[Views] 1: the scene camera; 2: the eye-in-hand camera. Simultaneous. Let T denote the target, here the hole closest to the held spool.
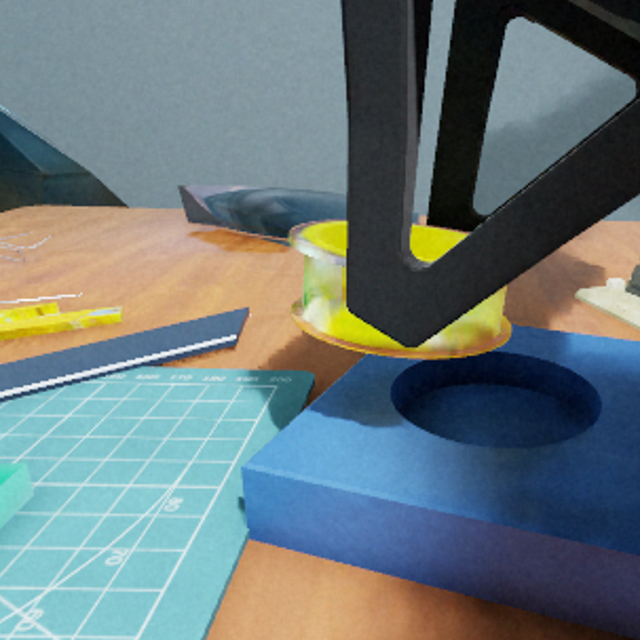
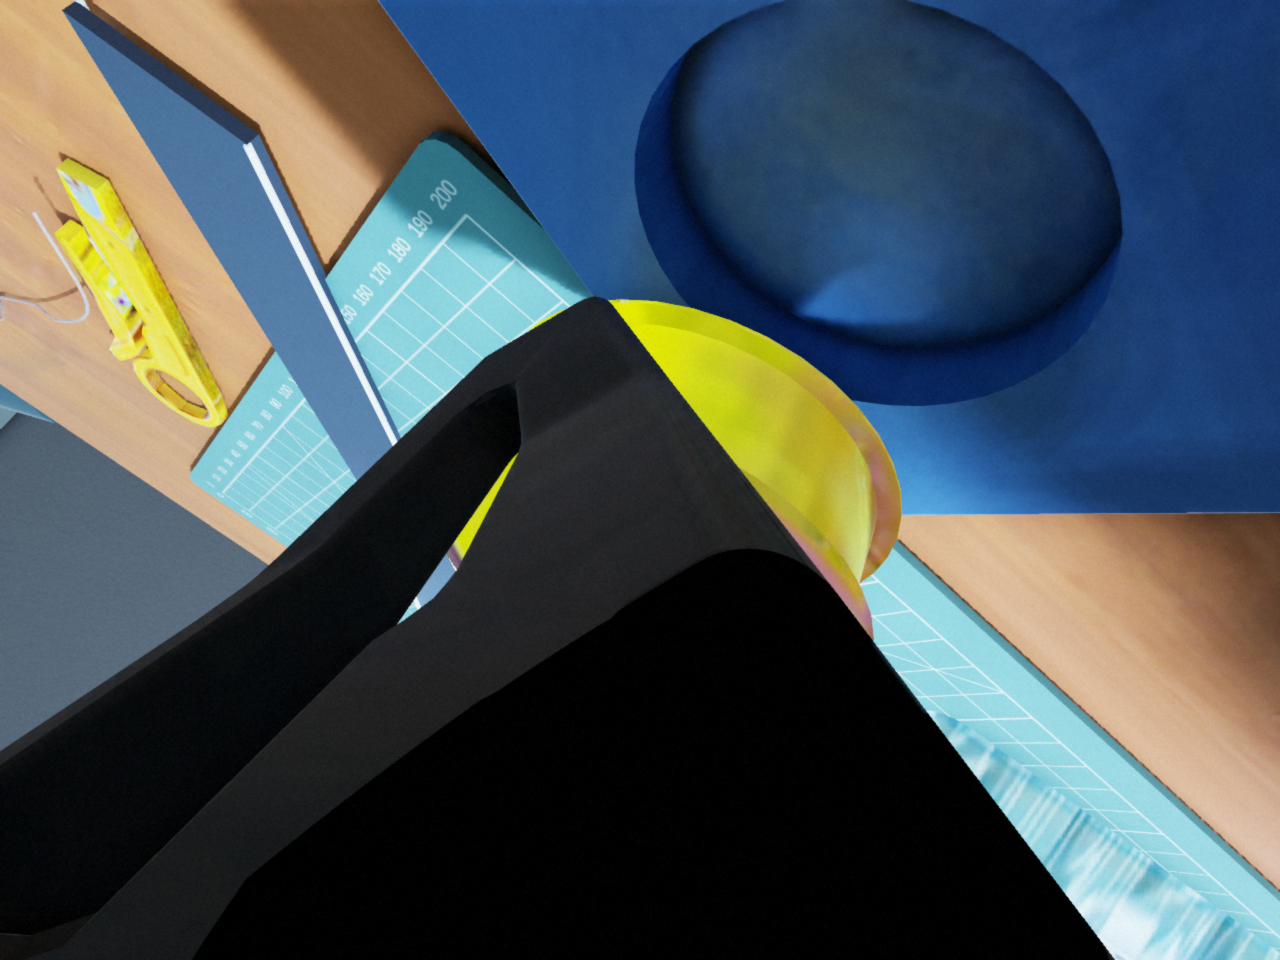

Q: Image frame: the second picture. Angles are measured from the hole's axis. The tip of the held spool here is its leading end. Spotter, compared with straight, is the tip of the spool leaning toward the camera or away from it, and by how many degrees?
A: Away from the camera, 5°

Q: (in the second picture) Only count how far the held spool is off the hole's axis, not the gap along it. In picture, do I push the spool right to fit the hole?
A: Yes

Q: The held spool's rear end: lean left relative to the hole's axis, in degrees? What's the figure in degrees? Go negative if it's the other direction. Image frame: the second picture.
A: -1

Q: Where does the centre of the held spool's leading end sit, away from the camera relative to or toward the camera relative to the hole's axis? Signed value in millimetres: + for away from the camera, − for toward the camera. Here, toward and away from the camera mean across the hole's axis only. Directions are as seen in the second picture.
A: 22

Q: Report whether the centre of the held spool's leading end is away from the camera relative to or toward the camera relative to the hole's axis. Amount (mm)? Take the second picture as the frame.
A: 22 mm away
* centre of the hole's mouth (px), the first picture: (495, 391)
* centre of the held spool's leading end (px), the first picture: (403, 316)
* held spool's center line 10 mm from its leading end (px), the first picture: (407, 272)
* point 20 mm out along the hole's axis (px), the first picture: (500, 314)
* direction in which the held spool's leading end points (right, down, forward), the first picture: [-0.11, 0.94, 0.32]
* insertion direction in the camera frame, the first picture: [-0.03, 0.94, 0.35]
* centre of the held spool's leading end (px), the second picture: (688, 471)
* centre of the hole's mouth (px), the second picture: (853, 237)
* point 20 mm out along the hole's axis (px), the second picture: (790, 371)
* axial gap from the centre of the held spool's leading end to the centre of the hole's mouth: 21 mm
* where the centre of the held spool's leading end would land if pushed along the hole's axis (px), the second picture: (753, 345)
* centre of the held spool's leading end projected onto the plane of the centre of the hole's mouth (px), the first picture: (402, 400)

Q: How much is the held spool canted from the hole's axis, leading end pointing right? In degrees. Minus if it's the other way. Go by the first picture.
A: -5

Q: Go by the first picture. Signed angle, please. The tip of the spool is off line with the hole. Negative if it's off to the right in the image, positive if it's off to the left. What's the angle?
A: 5°
